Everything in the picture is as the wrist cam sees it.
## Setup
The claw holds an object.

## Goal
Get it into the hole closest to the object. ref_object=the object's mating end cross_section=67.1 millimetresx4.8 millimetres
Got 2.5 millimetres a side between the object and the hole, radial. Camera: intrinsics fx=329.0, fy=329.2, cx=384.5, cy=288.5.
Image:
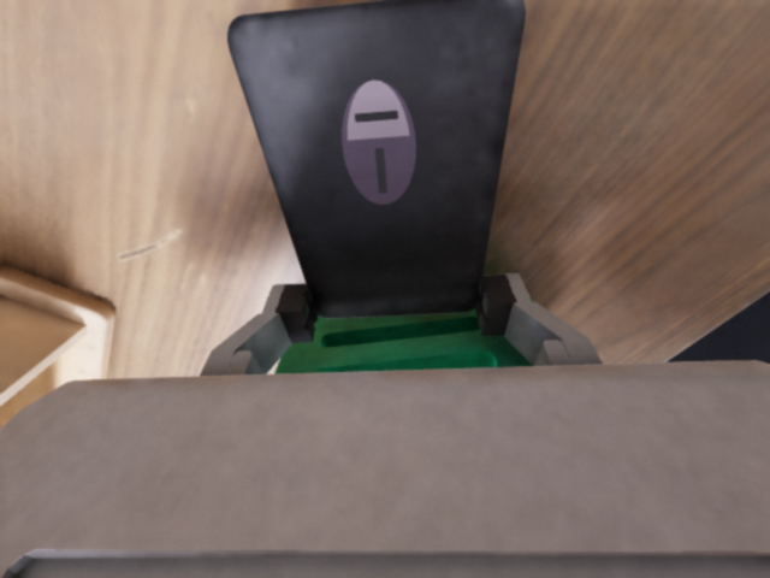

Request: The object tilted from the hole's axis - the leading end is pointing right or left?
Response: left

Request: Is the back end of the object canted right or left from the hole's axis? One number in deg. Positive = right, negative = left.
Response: +3.4

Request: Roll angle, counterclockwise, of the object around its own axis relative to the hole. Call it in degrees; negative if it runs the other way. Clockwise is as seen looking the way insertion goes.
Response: -1.3

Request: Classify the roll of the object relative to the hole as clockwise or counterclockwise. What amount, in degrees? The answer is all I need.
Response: clockwise, 1.3°

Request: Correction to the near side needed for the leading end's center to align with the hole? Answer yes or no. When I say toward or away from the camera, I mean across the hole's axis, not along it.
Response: no

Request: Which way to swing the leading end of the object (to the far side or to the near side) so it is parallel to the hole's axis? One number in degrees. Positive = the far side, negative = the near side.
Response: -11.7

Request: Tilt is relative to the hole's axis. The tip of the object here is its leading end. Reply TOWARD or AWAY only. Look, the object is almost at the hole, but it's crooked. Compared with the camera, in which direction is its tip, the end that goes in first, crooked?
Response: AWAY

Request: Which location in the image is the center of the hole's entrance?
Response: (399, 332)

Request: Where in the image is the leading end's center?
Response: (396, 313)

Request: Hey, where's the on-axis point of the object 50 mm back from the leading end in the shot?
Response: (387, 208)

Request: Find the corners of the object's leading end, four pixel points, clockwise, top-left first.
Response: (324, 313), (470, 306), (472, 314), (322, 320)

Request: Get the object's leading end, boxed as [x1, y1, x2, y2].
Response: [322, 306, 472, 320]

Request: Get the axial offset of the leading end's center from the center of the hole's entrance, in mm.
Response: 11 mm

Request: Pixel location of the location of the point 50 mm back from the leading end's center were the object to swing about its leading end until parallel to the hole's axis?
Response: (375, 197)

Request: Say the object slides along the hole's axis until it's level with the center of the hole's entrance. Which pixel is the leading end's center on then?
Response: (399, 334)
